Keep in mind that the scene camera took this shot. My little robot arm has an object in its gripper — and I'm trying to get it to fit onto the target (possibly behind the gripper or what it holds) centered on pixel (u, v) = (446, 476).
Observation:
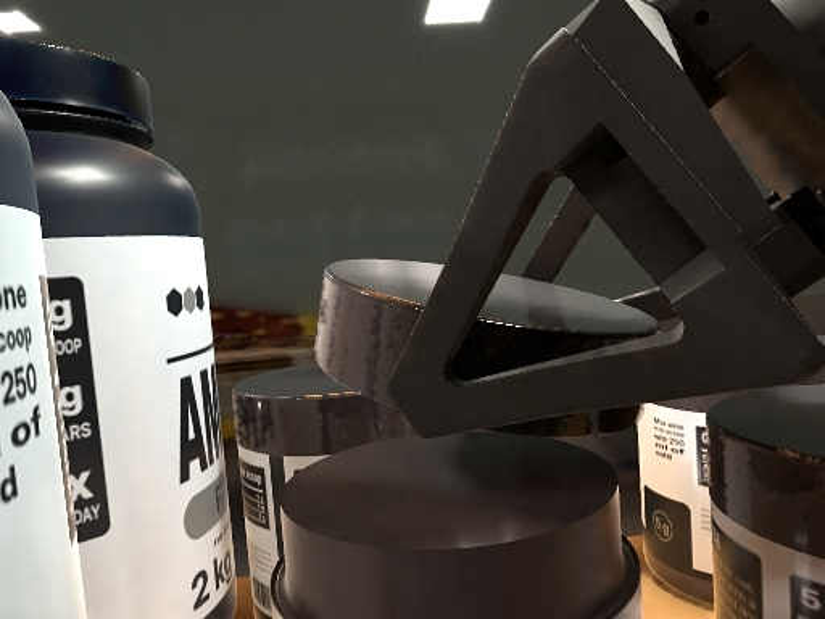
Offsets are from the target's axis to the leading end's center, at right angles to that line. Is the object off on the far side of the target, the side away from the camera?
Yes

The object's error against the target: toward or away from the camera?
Away

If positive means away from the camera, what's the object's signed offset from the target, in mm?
+23 mm

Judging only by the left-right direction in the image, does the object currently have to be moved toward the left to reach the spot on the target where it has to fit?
Yes

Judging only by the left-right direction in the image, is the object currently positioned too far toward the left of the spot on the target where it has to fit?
No

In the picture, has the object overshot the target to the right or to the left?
It has overshot to the right.

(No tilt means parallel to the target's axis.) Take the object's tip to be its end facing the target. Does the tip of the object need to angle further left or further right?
Further right

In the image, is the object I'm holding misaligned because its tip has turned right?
No

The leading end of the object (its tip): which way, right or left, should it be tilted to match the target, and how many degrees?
Right, 13°

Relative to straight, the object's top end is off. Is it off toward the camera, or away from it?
toward
